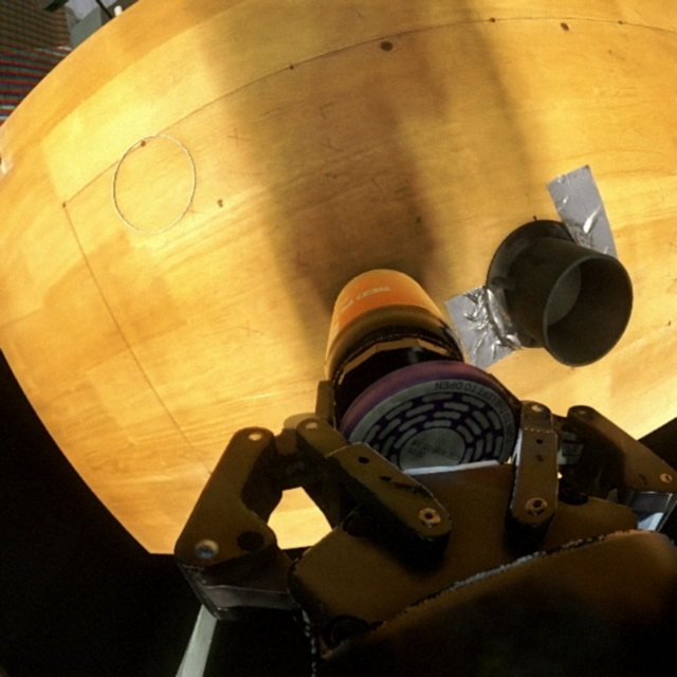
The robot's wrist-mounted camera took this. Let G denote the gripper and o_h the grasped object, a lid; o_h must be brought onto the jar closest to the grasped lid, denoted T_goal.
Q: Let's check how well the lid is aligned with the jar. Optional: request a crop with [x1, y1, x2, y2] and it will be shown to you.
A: [250, 290, 560, 600]
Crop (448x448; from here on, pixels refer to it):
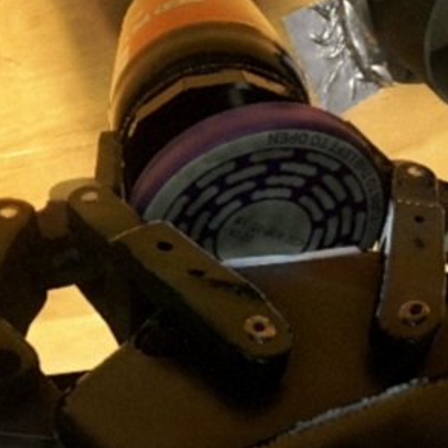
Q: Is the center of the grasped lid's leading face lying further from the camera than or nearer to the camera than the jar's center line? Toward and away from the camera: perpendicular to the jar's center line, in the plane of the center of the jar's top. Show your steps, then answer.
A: Leading end at (257, 219), jar at (224, 177)
Gap along the axis ≈ 18.6 mm
Pushed straight on, it lands at (246, 178)
Its miss has a component of 6.6 px further from the camera
Scale that way ≈ 2.83 px/mm
Offset = 6.6 / 2.83 = 2.3 mm
Answer: further
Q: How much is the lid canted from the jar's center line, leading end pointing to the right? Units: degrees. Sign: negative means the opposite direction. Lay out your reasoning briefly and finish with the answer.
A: Leading end at (257, 219)
10 mm back along its center line: (266, 245)
If it were straight, that would be at (264, 245)
The difference has a component of 2.4 px to the right
At about 4.18 px/mm, that's 2.4 / 4.18 = 0.6 mm
Its tail end leans asin(0.6 / 10) = 3° that way, so its leading end points to the left
Answer: -3
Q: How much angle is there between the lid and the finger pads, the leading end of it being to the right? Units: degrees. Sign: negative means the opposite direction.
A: 0
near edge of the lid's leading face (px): (231, 107)
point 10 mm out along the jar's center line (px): (228, 198)
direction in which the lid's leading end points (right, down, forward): [-0.01, -0.37, 0.93]
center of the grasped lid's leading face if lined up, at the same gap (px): (232, 218)
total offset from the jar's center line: 6.4 mm
